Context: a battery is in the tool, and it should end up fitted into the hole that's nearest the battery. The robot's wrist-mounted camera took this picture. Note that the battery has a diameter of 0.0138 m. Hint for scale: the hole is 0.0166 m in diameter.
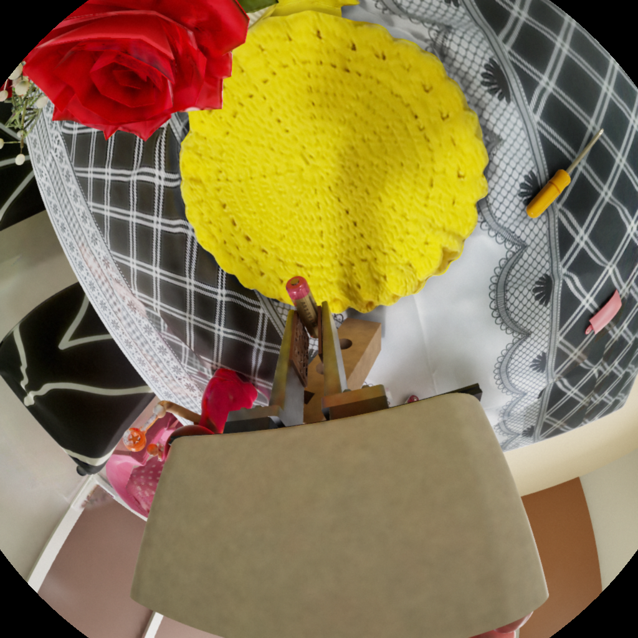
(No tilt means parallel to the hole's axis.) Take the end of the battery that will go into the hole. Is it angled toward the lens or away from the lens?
Away from the lens
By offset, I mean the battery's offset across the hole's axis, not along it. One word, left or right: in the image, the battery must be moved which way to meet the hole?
right
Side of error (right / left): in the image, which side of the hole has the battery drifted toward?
Left
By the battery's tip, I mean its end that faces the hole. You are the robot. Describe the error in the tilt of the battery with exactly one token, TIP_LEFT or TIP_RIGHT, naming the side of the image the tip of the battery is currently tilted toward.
TIP_RIGHT
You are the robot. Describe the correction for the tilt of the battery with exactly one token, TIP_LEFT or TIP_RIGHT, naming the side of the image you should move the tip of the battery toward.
TIP_LEFT
